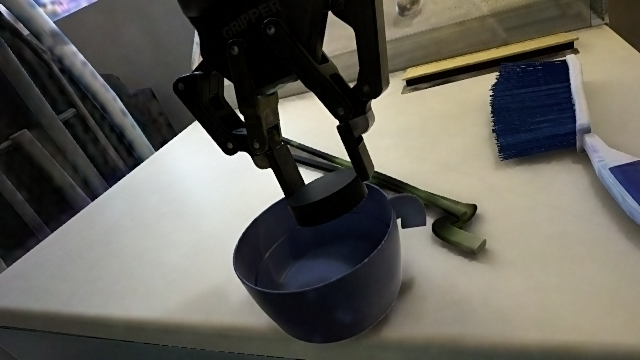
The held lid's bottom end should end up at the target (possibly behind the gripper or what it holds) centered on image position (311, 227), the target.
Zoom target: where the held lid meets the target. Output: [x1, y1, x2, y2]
[170, 40, 490, 360]
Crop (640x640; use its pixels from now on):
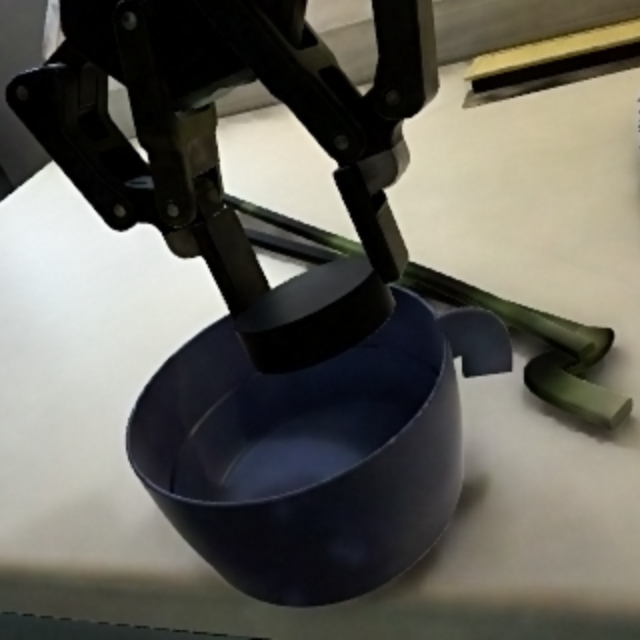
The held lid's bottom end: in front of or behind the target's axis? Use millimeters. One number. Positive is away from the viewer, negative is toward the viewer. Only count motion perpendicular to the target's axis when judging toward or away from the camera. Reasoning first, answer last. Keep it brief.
Bottom at (323, 332), target at (282, 375)
Gap along the axis ≈ 7.2 mm
Pushed straight in, it lands at (330, 350)
Its miss has a component of 5.5 px away from the viewer
Scale that way ≈ 1.76 px/mm
Offset = 5.5 / 1.76 = 3.1 mm
So: 3.1
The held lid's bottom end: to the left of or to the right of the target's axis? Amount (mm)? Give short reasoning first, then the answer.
Bottom at (323, 332), target at (282, 375)
Gap along the axis ≈ 7.2 mm
Pushed straight in, it lands at (330, 350)
Its miss has a component of 54.2 px to the right
Scale that way ≈ 3.15 px/mm
Offset = 54.2 / 3.15 = 17.2 mm
So: 17.2 mm right
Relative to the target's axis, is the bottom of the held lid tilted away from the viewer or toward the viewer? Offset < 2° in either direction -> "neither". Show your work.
If it were straight, the held lid would be seen about 58° from end-on
It's seen about 72° from end-on
Its rear end leans 72 - 58 = 14° away from the viewer, so its bottom points toward the viewer
So: Toward
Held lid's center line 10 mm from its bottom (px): (310, 305)
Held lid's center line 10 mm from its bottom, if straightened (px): (313, 306)
